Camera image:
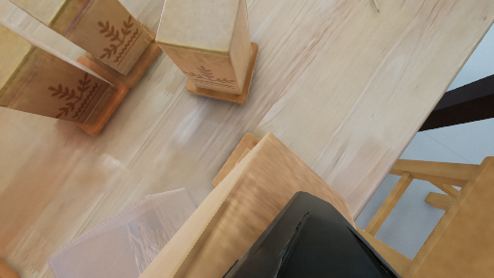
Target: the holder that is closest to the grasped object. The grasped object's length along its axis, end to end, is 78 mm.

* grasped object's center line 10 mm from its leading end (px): (269, 211)

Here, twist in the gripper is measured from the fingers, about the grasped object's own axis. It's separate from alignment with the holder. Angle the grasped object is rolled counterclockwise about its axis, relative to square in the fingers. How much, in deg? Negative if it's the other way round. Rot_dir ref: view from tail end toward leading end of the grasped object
-7

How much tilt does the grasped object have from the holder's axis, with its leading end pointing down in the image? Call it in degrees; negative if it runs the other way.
-19

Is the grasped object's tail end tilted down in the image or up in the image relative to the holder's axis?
down
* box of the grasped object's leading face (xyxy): [208, 130, 348, 258]
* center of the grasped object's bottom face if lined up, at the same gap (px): (248, 191)
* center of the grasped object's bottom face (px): (273, 198)

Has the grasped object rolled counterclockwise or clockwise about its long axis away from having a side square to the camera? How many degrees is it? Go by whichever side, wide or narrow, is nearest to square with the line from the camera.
29° clockwise
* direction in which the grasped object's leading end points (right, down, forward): [0.23, -0.24, 0.94]
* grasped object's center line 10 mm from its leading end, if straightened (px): (274, 202)

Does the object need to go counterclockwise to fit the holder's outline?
Yes

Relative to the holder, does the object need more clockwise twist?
No.

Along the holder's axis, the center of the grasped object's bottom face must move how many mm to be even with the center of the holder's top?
Unclear from nearly end-on: probably 41 to 57 mm. A side view would help.

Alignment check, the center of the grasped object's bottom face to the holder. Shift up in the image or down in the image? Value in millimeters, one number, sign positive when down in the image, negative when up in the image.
-3

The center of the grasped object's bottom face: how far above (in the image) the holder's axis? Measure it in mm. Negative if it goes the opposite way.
-3
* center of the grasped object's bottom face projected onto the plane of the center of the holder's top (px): (270, 187)
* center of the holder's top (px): (253, 182)
